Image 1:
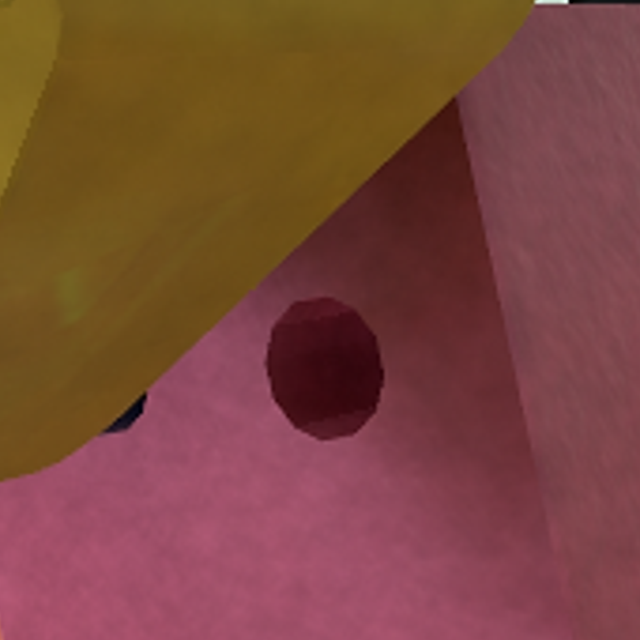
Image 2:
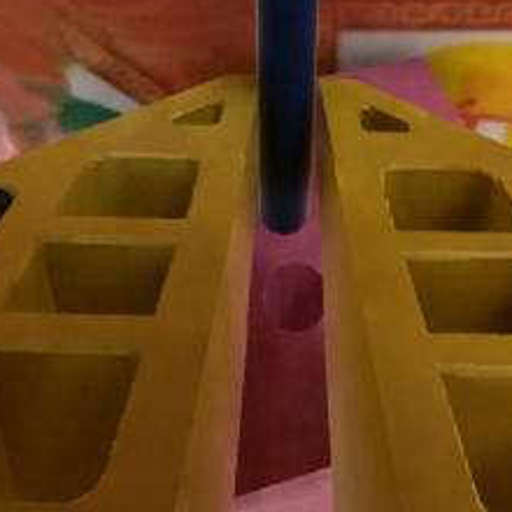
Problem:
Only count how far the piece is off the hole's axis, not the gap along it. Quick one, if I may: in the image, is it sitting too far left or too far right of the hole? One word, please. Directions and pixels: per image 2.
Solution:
left
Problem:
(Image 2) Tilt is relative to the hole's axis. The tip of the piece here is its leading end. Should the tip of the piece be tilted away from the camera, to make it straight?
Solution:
No
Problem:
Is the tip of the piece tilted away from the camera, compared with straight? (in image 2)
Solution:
Yes
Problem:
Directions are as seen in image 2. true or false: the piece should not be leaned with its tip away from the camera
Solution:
true
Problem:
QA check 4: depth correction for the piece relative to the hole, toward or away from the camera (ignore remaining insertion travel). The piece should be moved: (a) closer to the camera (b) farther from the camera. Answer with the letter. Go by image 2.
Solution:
b
